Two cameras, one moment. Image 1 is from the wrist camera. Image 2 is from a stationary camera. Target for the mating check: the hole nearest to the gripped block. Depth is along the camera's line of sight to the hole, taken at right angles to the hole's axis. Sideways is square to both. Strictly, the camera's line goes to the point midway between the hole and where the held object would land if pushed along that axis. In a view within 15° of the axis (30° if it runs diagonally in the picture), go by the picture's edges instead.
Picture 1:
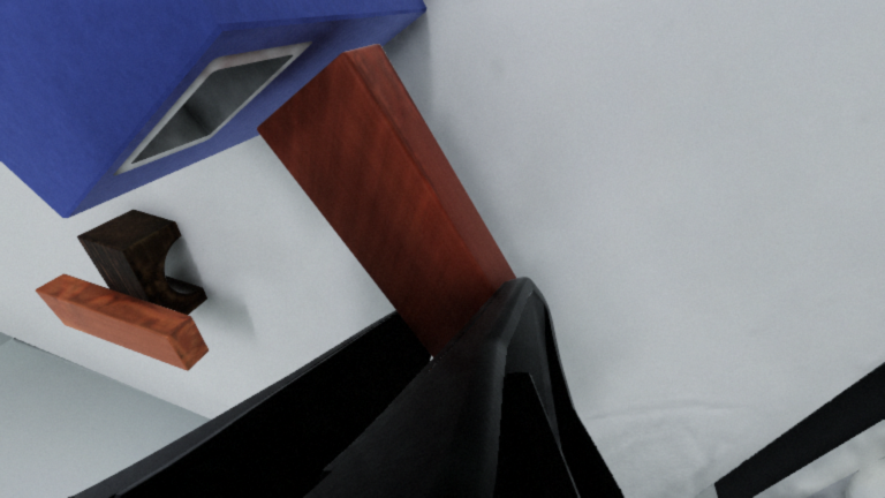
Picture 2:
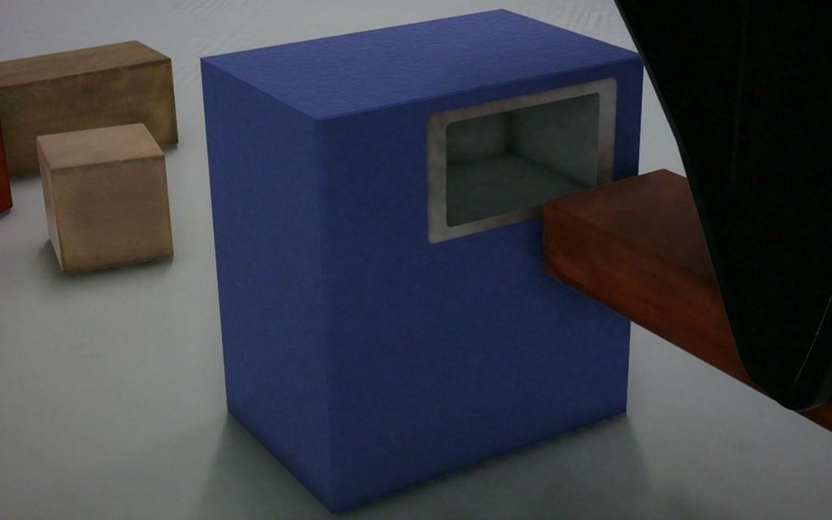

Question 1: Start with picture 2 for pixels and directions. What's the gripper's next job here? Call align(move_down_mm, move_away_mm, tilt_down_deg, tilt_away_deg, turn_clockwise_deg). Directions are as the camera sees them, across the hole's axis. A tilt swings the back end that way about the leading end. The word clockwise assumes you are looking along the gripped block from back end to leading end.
align(-3.8, -19.0, 0, 0, 1)

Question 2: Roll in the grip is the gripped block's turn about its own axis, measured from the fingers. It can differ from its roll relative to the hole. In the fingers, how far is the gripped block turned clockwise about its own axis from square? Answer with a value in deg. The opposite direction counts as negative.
-1.4
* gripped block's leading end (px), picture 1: (315, 86)
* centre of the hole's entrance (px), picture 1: (211, 110)
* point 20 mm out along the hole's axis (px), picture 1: (280, 196)
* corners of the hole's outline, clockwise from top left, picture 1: (213, 70), (295, 54), (209, 134), (129, 164)
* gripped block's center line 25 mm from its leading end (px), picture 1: (383, 187)
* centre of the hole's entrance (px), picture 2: (524, 158)
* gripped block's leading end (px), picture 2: (603, 219)
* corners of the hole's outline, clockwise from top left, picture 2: (445, 123), (600, 91), (596, 191), (446, 228)
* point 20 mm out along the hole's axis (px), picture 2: (593, 190)
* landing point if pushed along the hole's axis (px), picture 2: (584, 210)
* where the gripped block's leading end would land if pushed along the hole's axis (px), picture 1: (297, 59)
